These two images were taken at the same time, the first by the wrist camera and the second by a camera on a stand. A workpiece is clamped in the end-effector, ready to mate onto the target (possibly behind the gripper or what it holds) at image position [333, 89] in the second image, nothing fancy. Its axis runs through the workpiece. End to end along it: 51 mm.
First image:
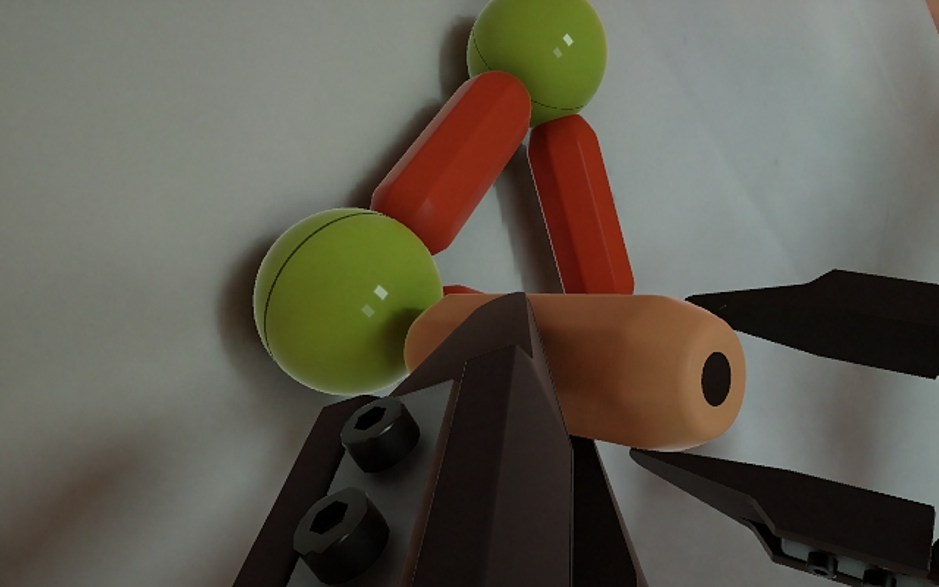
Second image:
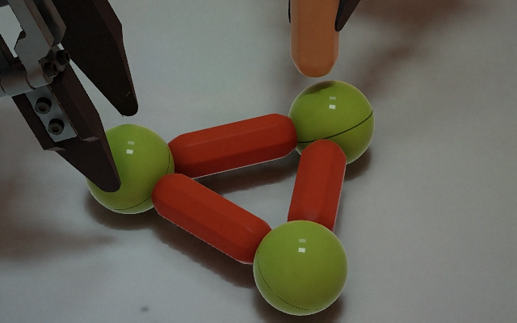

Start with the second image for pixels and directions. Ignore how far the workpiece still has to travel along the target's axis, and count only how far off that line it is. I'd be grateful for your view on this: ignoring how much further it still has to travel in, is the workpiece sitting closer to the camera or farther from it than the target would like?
farther
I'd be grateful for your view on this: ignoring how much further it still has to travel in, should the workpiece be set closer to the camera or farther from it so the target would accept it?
closer
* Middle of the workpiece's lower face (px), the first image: (434, 349)
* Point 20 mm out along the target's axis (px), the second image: (336, 48)
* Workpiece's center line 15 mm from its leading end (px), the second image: (314, 36)
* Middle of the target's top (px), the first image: (405, 291)
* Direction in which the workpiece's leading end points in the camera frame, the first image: [-0.65, 0.00, 0.76]
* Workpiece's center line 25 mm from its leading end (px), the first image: (545, 361)
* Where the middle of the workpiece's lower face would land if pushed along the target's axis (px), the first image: (419, 350)
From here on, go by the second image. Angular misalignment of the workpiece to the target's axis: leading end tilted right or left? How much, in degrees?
Right, 3 deg
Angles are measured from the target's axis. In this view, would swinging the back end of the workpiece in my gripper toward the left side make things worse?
Yes
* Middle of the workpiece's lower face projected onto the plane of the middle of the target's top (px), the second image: (314, 77)
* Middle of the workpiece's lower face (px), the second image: (314, 69)
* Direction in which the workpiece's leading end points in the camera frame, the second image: [0.01, 0.82, 0.57]
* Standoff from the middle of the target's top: 4 mm
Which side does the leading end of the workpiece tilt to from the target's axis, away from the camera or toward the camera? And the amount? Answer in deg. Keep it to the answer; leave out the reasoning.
Toward, 6 deg
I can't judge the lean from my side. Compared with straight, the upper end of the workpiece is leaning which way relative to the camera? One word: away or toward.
away
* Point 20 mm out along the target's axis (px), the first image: (487, 276)
